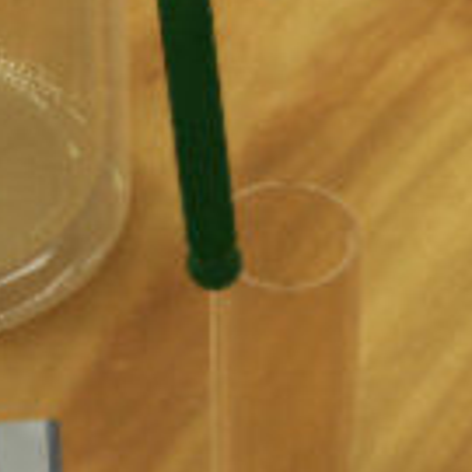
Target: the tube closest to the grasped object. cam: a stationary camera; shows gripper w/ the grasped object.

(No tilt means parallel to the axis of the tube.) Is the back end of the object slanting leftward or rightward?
It slants leftward.

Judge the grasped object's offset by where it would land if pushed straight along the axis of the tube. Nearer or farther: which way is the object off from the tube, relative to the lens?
Nearer

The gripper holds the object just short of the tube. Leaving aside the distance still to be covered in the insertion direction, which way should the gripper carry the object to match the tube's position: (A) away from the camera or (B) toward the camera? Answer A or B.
A

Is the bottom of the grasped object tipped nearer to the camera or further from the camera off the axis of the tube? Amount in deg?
nearer, 5.3°

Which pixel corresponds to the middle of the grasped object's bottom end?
(216, 283)

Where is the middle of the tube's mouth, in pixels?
(286, 235)

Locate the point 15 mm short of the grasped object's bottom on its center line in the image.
(200, 141)

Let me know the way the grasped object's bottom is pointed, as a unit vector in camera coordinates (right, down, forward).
[0.08, 0.76, 0.65]

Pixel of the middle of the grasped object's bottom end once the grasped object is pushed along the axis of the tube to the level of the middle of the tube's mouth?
(216, 300)
